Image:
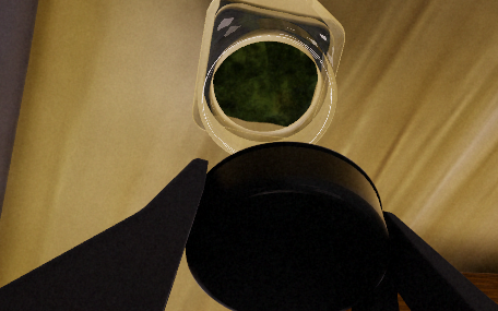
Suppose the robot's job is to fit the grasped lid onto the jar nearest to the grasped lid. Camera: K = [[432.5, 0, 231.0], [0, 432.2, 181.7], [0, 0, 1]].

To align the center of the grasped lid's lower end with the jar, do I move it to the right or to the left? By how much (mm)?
0.3 mm left

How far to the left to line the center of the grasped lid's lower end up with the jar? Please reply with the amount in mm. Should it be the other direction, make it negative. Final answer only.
0.3
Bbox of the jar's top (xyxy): [198, 30, 338, 164]
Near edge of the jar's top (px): (258,30)
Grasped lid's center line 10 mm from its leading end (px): (285,252)

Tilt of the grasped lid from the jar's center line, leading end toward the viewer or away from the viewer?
Toward

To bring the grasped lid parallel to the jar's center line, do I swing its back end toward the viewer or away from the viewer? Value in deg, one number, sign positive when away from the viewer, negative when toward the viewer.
-7
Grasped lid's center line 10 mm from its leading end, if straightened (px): (287,247)

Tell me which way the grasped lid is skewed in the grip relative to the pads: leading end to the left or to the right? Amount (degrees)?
0 degrees
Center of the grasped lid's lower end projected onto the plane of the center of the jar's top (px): (276,164)

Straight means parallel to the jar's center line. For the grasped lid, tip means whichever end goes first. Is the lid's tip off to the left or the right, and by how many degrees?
The right, 4°

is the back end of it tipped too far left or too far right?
left
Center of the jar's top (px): (267,102)
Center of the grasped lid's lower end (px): (284,220)
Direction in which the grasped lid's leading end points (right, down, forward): [0.08, -0.60, 0.80]

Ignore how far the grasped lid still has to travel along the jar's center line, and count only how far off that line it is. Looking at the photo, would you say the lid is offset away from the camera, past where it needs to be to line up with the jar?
Yes

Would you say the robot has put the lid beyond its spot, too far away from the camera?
Yes
